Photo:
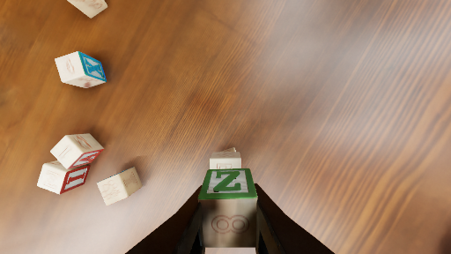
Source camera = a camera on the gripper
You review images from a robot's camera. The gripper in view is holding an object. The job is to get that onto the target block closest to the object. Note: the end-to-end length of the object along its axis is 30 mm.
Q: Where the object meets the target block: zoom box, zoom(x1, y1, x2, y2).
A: zoom(170, 130, 290, 250)
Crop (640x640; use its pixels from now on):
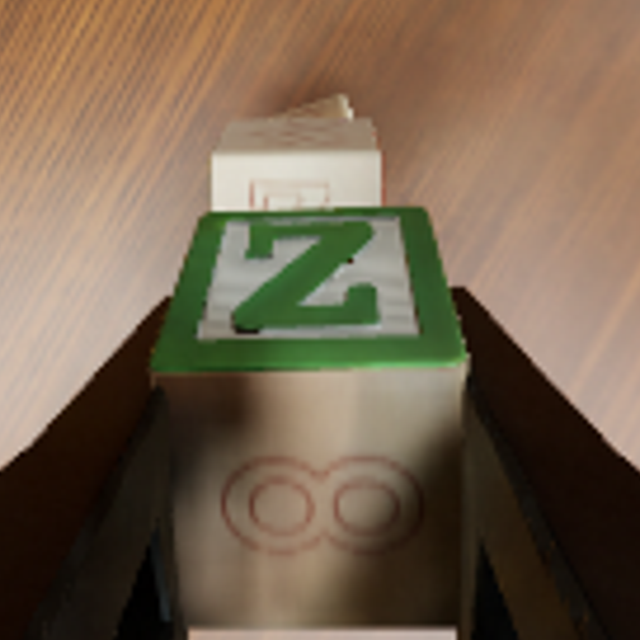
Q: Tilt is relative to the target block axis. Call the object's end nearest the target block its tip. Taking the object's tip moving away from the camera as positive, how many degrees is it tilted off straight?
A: -10°
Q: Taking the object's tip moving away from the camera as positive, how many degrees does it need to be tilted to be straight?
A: 10°
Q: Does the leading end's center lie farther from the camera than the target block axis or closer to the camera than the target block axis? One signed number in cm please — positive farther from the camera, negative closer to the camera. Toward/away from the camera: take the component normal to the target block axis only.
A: -0.10
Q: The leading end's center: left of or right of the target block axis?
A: right
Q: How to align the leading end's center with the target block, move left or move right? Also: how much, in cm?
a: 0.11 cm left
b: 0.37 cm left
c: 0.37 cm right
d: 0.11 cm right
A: b
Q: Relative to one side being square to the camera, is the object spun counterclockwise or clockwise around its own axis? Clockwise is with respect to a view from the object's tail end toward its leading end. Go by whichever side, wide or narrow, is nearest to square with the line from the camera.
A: counterclockwise
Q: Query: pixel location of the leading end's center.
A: (318, 308)
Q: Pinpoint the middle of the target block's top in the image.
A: (297, 235)
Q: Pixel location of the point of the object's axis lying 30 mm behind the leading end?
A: (314, 501)
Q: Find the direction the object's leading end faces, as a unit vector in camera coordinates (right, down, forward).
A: [0.04, -0.19, 0.98]
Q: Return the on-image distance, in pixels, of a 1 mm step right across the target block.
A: 5.7
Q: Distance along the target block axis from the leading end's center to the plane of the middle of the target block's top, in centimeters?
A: 2.94 cm
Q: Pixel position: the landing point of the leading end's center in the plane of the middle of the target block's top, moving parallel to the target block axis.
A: (318, 231)
